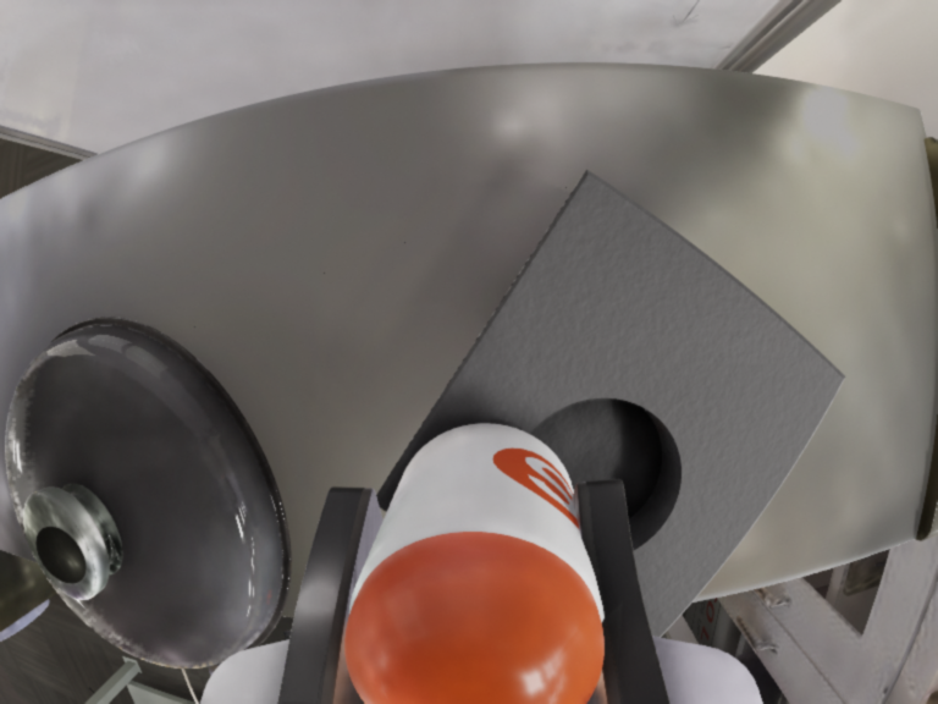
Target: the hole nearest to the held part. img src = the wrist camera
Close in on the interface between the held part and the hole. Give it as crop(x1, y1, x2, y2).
crop(140, 144, 700, 704)
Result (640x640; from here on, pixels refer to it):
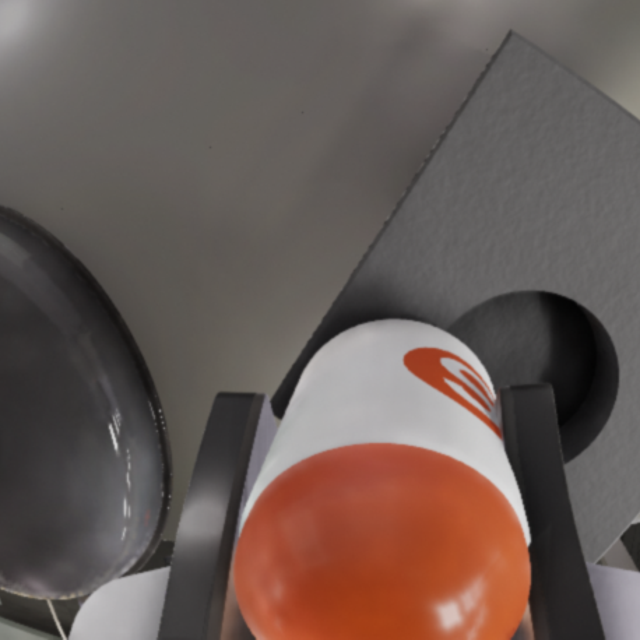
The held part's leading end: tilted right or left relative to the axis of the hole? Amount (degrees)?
0°
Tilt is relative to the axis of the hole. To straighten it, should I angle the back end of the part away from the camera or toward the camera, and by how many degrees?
Away from the camera, 2 degrees
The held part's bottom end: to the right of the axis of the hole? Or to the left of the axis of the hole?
Left
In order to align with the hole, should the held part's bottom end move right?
Yes
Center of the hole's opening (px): (523, 390)
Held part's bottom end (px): (395, 413)
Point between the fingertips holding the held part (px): (390, 433)
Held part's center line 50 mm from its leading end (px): (380, 596)
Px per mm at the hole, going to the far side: 5.1
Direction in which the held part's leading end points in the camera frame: [0.06, -0.05, 1.00]
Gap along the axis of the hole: 1.0 mm
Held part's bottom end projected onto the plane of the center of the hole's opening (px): (395, 411)
